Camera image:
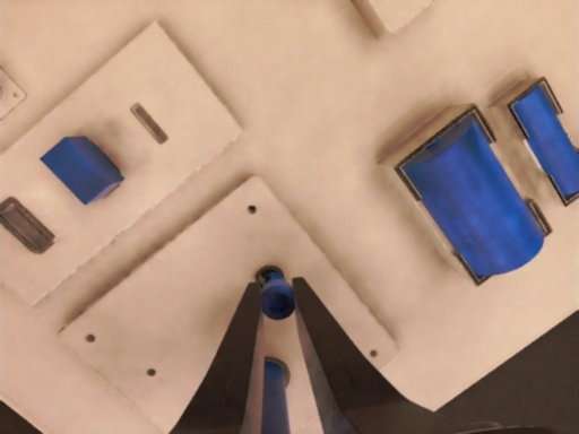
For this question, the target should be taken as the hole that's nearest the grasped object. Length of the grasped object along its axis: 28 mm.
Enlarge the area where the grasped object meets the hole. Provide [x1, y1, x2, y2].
[210, 220, 330, 340]
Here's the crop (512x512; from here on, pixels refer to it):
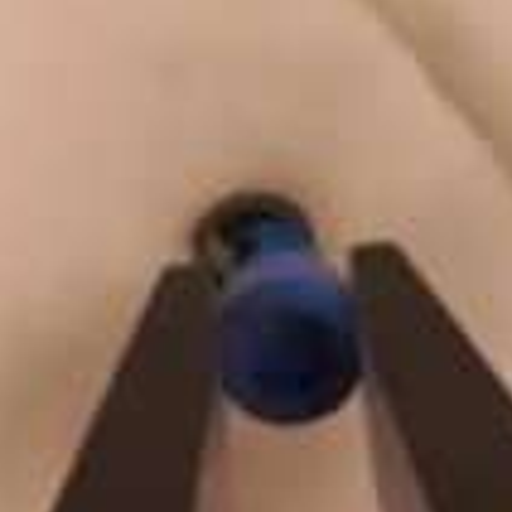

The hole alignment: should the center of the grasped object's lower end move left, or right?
left

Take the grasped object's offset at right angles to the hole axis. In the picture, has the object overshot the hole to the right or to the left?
It has overshot to the right.

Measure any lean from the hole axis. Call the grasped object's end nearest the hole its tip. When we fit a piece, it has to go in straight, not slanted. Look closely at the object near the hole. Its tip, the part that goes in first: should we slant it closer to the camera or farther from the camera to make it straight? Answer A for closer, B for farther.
A

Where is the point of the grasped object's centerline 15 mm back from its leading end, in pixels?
(284, 303)

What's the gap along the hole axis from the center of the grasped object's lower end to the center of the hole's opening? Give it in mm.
3 mm

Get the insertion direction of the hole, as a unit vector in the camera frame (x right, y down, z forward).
[-0.09, -0.23, 0.97]

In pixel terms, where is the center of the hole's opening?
(253, 248)

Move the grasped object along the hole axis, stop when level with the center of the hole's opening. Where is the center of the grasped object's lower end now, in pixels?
(275, 245)

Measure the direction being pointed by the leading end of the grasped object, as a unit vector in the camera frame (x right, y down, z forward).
[-0.08, -0.10, 0.99]

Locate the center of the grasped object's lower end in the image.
(277, 258)

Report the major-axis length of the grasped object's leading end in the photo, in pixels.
83

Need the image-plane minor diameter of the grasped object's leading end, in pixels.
79

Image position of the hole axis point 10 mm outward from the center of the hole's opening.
(257, 289)
